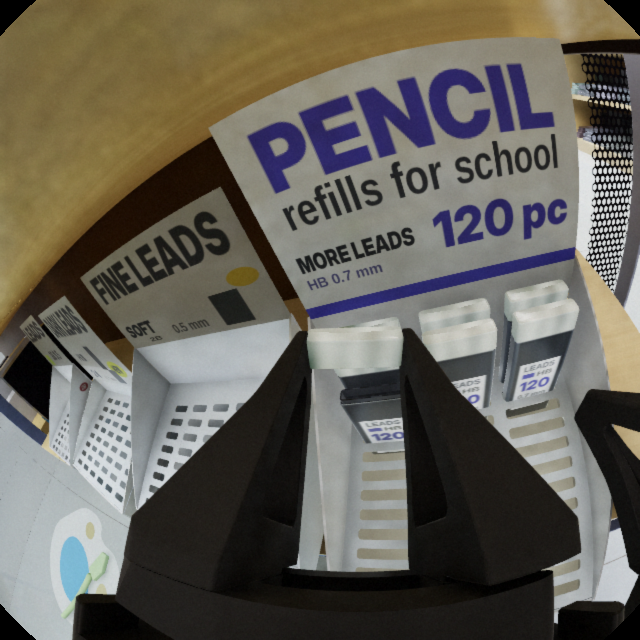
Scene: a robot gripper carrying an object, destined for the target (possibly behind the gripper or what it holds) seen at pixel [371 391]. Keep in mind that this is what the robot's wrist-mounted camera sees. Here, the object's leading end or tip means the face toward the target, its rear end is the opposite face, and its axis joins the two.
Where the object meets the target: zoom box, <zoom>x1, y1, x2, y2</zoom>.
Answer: <zoom>290, 300, 460, 470</zoom>
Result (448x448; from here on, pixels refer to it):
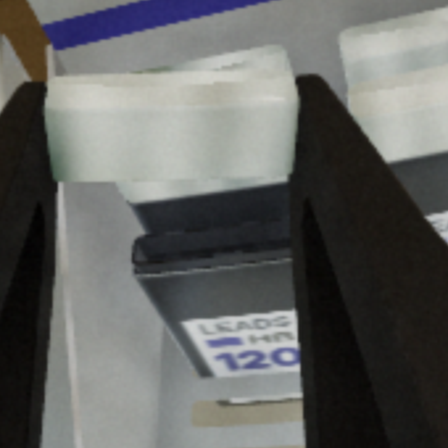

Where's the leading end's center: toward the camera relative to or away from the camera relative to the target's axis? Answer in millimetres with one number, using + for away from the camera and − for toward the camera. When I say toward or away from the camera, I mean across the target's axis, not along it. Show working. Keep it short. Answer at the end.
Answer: Leading end at (172, 162), target at (215, 241)
Gap along the axis ≈ 32.6 mm
Pushed straight on, it lands at (228, 285)
Its miss has a component of 45.3 px toward the camera
Scale that way ≈ 4.84 px/mm
Offset = 45.3 / 4.84 = 9.4 mm
Final answer: -9.4

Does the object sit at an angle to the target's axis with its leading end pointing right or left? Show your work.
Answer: Leading end at (172, 162)
10 mm back along its center line: (170, 100)
If it were straight, that would be at (149, 112)
The difference has a component of 24.4 px right
At about 8.03 px/mm, that's 24.4 / 8.03 = 3.0 mm
Its rear end leans asin(3.0 / 10) = 17° that way, so its leading end points left
Final answer: Left

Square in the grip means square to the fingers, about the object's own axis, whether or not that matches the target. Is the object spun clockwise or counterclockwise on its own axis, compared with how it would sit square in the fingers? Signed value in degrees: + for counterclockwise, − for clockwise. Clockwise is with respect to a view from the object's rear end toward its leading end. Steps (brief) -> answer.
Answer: Across its leading end, its midline runs from (52, 165) to (291, 158)
Square in the fingers, that would run from (52, 165) to (291, 158)
So it's rolled about 0°
Final answer: 0

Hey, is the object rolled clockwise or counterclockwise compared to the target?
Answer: Counterclockwise

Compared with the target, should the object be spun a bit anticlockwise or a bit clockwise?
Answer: clockwise

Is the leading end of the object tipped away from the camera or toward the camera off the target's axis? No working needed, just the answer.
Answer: Toward

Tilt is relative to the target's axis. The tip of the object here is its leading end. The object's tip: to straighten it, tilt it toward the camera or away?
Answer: Away, by 6°.

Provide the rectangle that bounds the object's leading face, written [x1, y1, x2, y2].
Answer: [49, 139, 296, 184]

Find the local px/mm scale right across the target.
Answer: 5.9

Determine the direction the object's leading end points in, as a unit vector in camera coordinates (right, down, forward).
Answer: [0.09, 0.86, 0.50]
